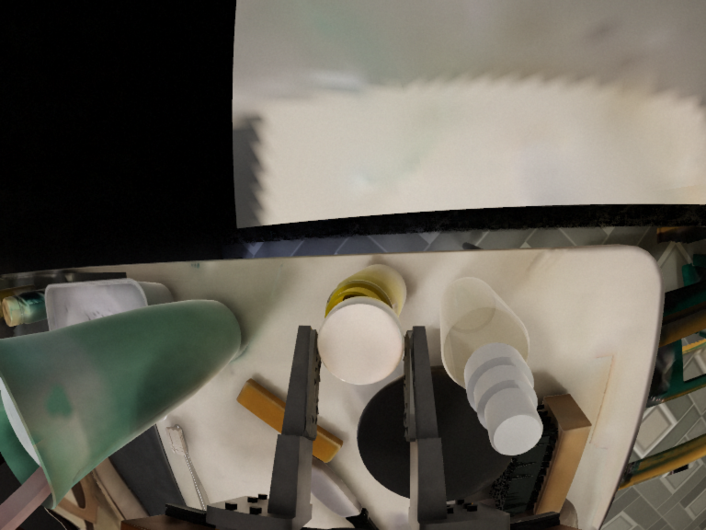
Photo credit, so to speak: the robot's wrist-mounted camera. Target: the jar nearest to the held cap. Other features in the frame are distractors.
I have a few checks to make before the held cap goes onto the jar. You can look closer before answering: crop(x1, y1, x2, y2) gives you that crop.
crop(310, 260, 470, 420)
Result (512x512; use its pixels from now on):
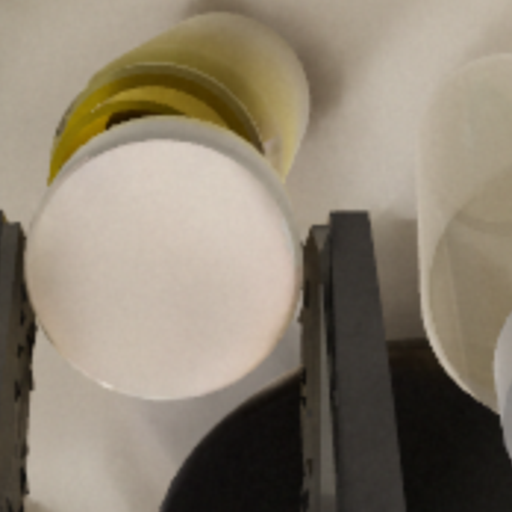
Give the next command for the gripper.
Swing the held cap's back end 9° left and 5° down in the image, pivoting on its leading end. Shift the held cap 7.4 mm left and 1.5 mm up in the image. Then guide it straight on.
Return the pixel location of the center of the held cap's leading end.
(168, 243)
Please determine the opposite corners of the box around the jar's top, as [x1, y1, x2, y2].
[48, 99, 233, 283]
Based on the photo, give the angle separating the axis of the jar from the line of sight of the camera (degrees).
20
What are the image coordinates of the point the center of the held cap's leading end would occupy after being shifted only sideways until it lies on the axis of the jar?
(108, 227)
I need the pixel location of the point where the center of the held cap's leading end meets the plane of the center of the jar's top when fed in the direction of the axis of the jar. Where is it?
(192, 208)
